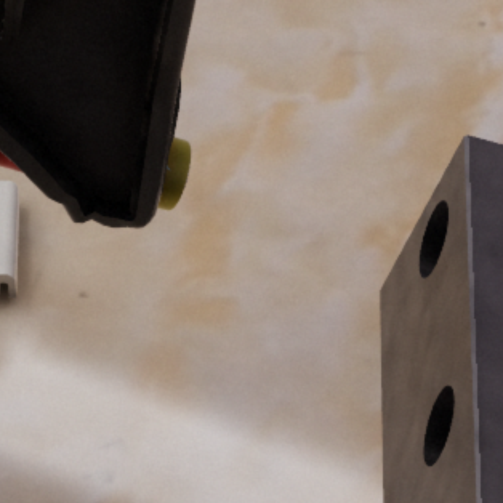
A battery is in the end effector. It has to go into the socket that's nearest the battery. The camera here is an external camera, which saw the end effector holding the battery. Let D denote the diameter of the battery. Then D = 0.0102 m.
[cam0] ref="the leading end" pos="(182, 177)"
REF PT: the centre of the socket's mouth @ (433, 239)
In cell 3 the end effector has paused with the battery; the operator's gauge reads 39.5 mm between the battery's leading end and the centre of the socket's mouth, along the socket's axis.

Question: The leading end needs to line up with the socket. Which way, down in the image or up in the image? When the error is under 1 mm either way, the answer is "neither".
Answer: neither
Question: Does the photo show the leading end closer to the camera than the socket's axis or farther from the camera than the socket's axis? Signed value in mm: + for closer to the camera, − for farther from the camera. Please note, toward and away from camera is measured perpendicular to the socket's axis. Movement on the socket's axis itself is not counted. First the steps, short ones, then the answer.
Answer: Leading end at (182, 177), socket at (433, 239)
Gap along the axis ≈ 39.5 mm
Pushed straight in, it lands at (447, 248)
Its miss has a component of 15.2 px closer to the camera
Scale that way ≈ 1.92 px/mm
Offset = 15.2 / 1.92 = 7.9 mm
Answer: 7.9
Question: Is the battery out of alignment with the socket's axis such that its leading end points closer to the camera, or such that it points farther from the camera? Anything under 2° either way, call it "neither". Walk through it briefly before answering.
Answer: If it were straight, the battery would be seen about 77° from end-on
It's seen about 78° from end-on
Its back end leans 78 - 77 = 1° farther from the camera, so its leading end points closer to the camera
Answer: neither
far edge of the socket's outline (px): (423, 236)
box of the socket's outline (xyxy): [419, 200, 448, 278]
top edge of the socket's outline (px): (444, 200)
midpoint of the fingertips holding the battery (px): (45, 173)
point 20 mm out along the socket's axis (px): (301, 203)
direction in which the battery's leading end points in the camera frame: [0.94, 0.26, 0.23]
